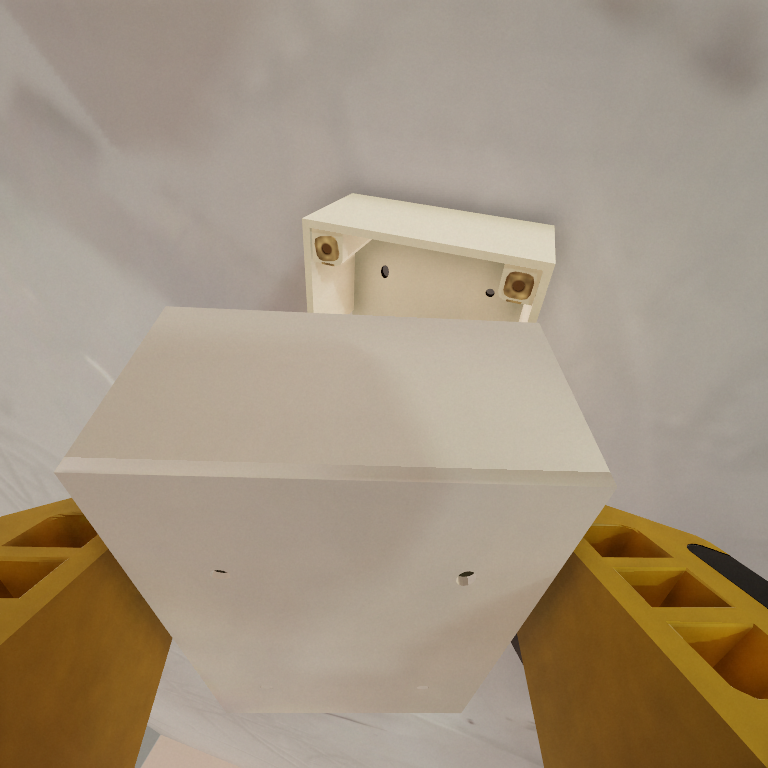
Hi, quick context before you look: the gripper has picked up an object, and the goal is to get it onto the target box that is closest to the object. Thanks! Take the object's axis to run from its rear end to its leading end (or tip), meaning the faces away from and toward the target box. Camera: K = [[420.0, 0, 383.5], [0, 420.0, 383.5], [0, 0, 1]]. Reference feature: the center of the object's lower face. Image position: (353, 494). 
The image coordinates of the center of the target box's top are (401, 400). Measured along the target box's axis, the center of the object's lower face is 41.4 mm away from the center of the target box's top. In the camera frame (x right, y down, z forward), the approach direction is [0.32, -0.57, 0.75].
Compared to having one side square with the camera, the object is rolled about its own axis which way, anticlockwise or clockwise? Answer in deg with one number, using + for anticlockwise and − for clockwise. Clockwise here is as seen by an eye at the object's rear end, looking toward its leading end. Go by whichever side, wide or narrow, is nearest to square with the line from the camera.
+1
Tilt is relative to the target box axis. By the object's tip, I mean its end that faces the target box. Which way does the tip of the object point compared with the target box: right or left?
Left
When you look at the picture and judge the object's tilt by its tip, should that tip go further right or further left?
The tip should go further right.
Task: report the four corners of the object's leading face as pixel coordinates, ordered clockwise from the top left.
(165, 306), (539, 322), (446, 588), (253, 586)
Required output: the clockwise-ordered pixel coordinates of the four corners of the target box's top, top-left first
(300, 217), (557, 263), (469, 526), (316, 476)
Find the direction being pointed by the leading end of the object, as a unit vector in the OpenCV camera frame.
[-0.01, -0.65, 0.76]
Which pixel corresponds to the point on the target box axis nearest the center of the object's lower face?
(356, 495)
